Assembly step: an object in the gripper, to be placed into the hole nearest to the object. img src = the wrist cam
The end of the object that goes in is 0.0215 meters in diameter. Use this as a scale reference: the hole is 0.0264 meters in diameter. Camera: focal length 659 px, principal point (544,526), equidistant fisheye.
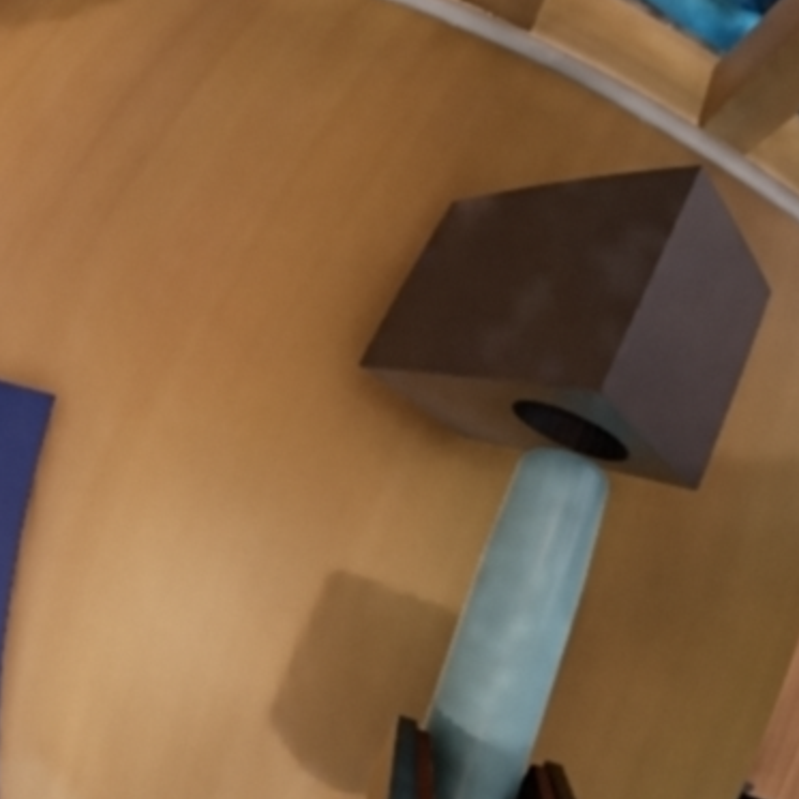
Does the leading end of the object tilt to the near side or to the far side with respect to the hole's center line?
far side
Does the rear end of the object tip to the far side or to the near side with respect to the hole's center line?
near side
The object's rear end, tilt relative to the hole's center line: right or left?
right
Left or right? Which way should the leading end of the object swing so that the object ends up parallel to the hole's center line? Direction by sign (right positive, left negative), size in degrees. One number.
5.7
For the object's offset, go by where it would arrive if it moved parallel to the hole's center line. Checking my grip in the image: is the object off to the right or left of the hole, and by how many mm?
Right, 2.3 mm
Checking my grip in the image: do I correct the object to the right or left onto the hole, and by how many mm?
Left, 2.3 mm
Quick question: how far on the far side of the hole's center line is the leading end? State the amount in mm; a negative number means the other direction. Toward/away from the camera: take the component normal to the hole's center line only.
5.0
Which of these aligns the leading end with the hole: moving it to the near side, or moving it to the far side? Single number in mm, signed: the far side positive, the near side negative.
-5.0
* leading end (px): (567,463)
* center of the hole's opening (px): (570,432)
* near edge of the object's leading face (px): (573,449)
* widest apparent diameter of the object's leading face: 87 px
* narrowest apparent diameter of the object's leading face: 29 px
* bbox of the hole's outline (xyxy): [512, 400, 628, 461]
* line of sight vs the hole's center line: 74.6°
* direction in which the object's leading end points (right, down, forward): [0.30, -0.92, 0.24]
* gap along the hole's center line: 5.3 mm
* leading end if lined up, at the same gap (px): (559,454)
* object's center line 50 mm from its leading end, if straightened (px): (470,680)
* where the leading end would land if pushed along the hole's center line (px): (577,442)
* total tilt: 8.8°
